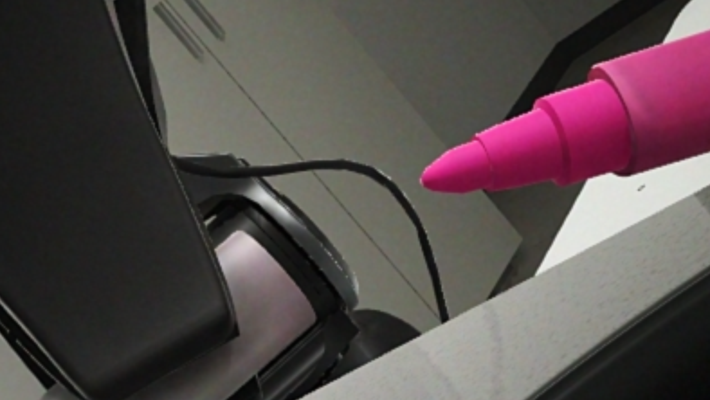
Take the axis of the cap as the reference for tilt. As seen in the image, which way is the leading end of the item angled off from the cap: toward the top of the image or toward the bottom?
top
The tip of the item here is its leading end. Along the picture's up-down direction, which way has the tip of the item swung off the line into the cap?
Upward
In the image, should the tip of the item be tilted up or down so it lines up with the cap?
down
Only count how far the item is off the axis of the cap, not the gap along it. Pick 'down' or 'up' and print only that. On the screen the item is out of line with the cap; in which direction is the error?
down
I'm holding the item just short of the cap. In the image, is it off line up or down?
down
